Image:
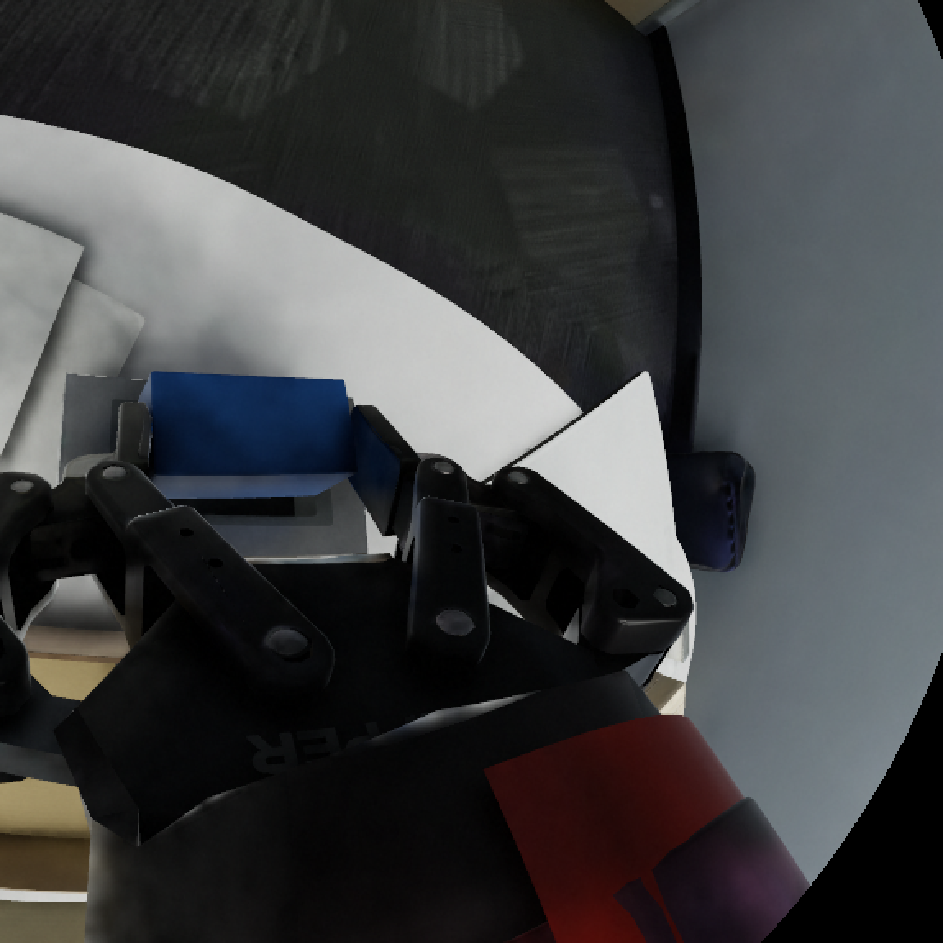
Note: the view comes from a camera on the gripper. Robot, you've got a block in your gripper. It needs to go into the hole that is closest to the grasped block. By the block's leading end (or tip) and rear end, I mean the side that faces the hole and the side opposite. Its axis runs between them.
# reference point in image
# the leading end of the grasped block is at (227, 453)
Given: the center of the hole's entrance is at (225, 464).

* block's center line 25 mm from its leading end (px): (255, 428)
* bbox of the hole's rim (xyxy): [127, 409, 316, 516]
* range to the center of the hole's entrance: 19.2 cm
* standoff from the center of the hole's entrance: 7.1 mm
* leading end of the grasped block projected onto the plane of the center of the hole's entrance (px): (220, 460)
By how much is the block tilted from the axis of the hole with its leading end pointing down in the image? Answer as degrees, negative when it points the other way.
0
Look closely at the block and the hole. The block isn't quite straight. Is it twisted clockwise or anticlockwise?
anticlockwise
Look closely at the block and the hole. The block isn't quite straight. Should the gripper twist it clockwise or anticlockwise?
clockwise
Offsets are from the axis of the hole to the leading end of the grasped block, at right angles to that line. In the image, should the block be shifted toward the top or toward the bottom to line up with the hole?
Toward the bottom
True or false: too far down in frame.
False
